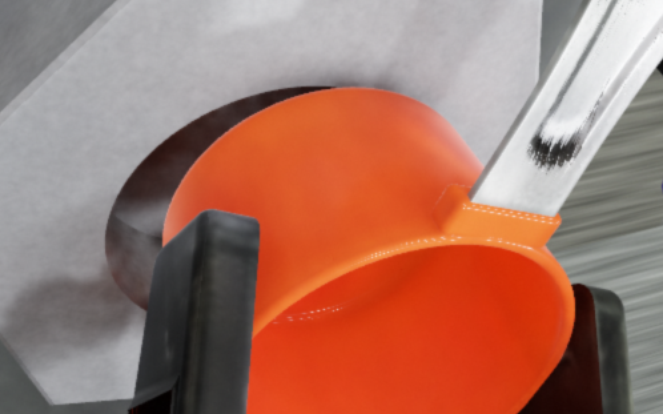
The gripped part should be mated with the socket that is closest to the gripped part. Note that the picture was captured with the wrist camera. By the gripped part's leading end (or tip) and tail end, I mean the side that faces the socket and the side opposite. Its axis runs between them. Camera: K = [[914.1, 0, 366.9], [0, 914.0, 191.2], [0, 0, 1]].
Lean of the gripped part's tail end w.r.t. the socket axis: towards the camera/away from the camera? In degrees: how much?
Towards, 4°
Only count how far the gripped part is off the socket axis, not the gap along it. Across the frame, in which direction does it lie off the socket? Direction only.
right
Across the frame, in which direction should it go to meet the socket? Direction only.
left
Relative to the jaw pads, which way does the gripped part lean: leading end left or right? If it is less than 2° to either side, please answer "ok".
Left
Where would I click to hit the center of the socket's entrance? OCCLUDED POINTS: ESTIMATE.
(276, 220)
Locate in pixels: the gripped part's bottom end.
(318, 211)
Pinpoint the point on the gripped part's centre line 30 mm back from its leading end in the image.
(383, 353)
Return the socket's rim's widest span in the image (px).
340 px
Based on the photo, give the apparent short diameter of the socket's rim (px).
220 px
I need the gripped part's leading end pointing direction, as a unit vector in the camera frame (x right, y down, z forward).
[-0.34, -0.64, 0.69]
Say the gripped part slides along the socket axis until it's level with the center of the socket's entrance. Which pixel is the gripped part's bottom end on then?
(314, 202)
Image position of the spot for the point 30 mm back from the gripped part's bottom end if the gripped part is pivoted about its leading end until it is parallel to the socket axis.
(388, 360)
